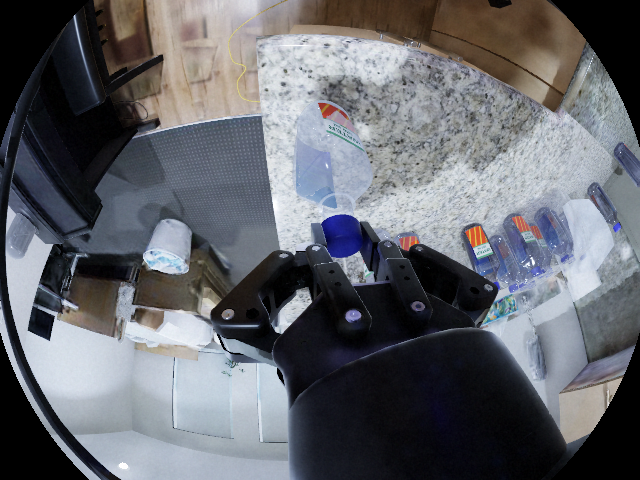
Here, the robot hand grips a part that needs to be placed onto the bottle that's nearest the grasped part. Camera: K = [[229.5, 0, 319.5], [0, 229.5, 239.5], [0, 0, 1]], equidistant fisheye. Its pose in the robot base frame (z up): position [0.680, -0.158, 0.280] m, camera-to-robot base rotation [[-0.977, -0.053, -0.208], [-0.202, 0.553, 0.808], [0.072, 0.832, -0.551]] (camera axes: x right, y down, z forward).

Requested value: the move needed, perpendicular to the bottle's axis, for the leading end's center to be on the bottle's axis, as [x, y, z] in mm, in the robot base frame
[-0.9, 1.8, 0.0]
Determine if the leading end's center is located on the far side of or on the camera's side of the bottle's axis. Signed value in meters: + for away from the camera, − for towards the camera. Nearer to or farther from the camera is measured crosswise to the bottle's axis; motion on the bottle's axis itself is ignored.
-0.002
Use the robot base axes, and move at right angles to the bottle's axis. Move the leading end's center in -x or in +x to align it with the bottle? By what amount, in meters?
0.001 m -x
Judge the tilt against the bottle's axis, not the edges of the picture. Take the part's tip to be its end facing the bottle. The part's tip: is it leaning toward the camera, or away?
away
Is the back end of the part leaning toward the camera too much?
Yes
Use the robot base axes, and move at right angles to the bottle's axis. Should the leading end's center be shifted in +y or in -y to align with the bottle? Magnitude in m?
0.002 m +y
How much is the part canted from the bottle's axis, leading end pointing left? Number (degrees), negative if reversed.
1
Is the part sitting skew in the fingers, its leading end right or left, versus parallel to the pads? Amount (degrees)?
0°
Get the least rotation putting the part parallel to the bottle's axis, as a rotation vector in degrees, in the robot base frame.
[-4, 0, 0]
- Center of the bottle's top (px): (338, 220)
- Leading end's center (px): (339, 228)
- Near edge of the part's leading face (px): (337, 214)
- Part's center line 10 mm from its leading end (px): (341, 238)
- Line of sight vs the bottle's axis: 52°
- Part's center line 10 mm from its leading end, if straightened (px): (341, 239)
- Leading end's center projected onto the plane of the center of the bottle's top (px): (338, 219)
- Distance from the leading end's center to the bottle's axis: 0.002 m
